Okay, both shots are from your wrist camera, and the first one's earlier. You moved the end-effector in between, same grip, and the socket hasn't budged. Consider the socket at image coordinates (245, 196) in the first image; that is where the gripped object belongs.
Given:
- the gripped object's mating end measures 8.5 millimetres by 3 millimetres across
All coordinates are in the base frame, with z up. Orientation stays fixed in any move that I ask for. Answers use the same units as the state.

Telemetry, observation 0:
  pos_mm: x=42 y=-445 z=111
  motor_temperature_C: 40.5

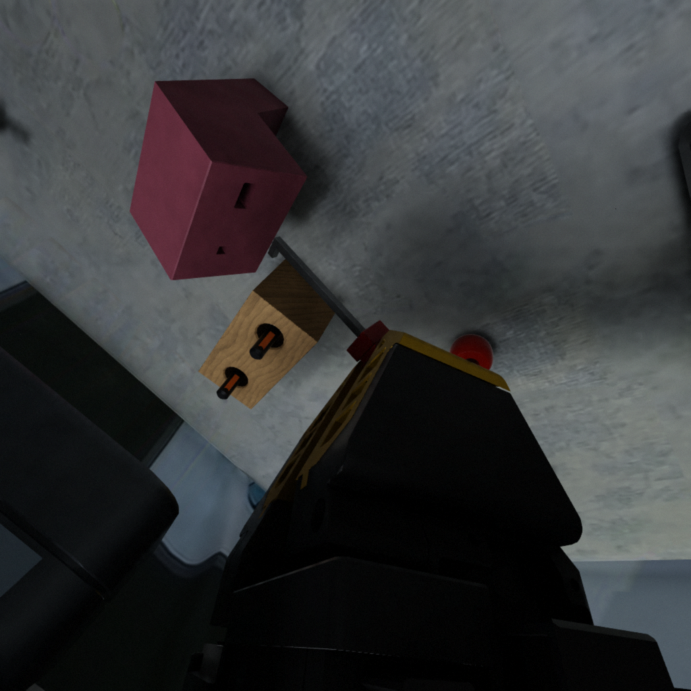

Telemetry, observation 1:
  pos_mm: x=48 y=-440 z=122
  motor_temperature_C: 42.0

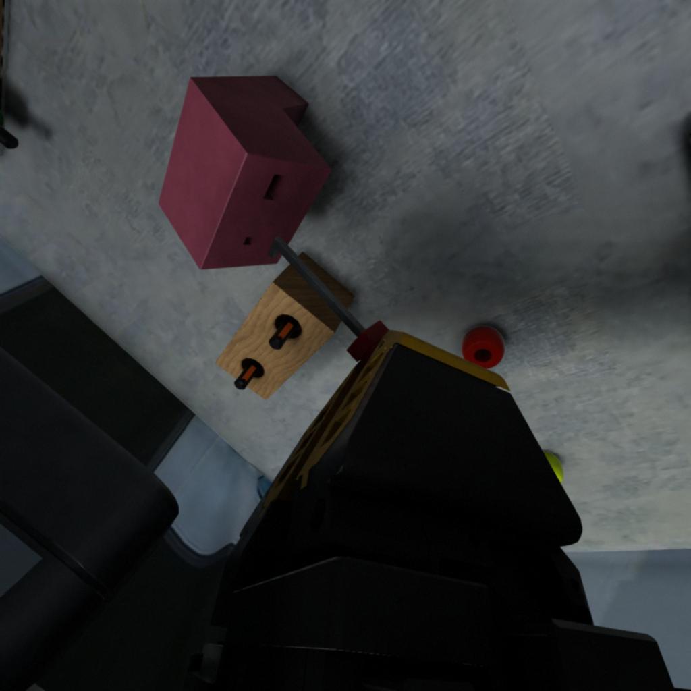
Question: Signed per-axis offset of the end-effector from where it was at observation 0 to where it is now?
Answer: x=6 y=5 z=11
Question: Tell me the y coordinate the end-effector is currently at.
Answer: -440 mm
